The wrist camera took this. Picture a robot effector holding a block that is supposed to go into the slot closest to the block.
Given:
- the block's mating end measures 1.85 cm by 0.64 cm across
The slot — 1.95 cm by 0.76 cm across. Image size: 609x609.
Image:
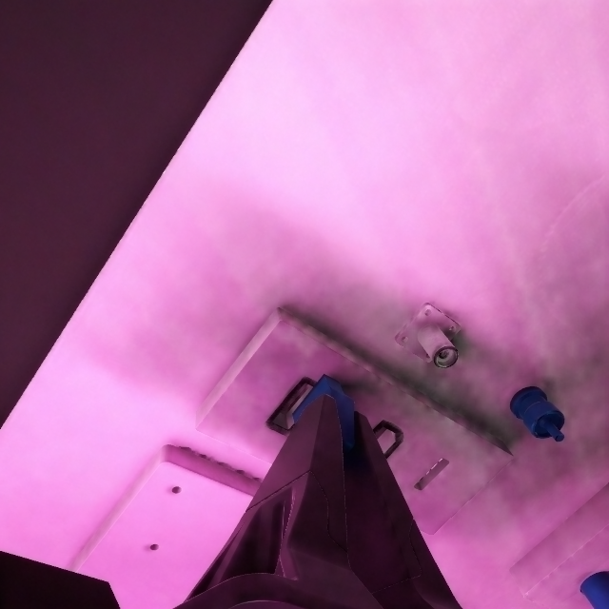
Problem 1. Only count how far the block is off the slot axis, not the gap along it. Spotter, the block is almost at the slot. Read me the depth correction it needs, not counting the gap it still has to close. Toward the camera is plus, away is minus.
-2.8 mm

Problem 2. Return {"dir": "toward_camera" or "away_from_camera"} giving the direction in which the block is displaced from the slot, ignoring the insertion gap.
{"dir": "toward_camera"}

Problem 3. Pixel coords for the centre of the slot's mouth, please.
(296, 407)

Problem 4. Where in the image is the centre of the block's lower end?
(315, 397)

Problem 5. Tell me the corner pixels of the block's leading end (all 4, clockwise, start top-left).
(323, 373), (339, 381), (307, 421), (291, 413)

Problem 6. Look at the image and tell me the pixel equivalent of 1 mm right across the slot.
3.0

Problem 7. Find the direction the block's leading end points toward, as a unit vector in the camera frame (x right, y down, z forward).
[-0.17, -0.42, 0.89]

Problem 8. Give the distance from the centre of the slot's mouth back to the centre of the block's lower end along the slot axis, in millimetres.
1.2
